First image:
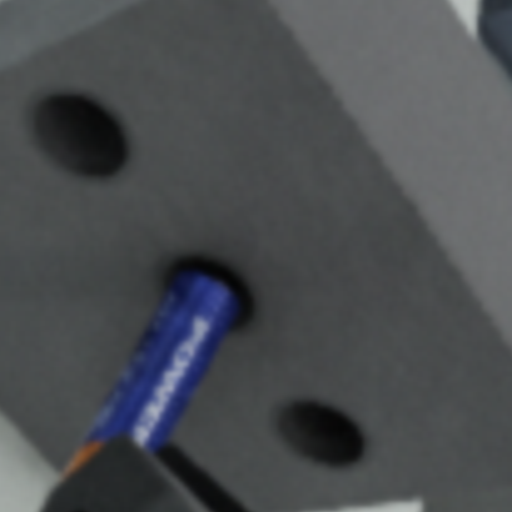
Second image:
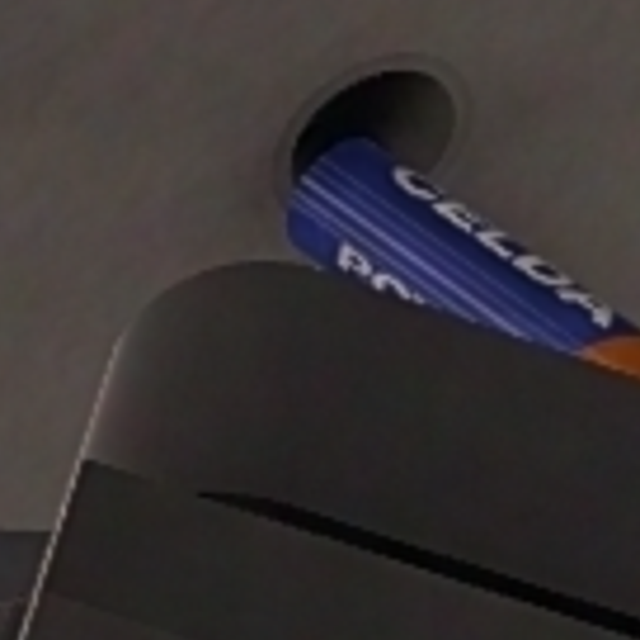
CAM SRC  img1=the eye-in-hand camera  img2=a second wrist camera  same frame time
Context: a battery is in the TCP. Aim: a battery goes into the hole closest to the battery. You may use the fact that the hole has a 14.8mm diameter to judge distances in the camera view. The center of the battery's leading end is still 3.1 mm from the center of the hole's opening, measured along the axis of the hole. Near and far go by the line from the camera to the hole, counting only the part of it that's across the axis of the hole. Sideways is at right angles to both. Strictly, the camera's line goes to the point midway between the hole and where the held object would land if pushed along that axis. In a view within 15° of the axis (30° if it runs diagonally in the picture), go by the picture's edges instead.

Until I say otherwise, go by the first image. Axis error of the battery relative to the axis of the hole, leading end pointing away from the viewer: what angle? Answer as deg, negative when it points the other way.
-19

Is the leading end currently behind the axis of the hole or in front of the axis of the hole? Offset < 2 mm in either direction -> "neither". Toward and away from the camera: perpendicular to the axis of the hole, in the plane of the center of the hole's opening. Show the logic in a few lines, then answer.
The first image: leading end at (210, 287), hole at (208, 294)
The second image: leading end at (326, 190), hole at (373, 143)
Let g be the gap along the axis, d the offset away from the first image's camera, and s the offset to the right in the first image
s ≈ -0.2 mm
In the first image it looks -1.1 mm out along the axis: 0.78 g + 0.63 d = -1.1
In the second image it looks -5.1 mm across the axis (right is positive): 0.92 d + 0.4 s = -5.1
Solving: g = 3.0 mm, d = -5.5 mm
Answer: in front
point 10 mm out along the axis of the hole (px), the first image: (181, 342)
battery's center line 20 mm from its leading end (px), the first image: (144, 406)
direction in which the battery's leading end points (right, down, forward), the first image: [0.47, -0.83, 0.31]
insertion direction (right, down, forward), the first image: [0.40, -0.69, 0.60]
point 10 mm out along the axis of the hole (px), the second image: (428, 222)
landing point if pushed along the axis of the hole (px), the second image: (311, 166)
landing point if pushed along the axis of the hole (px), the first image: (218, 272)
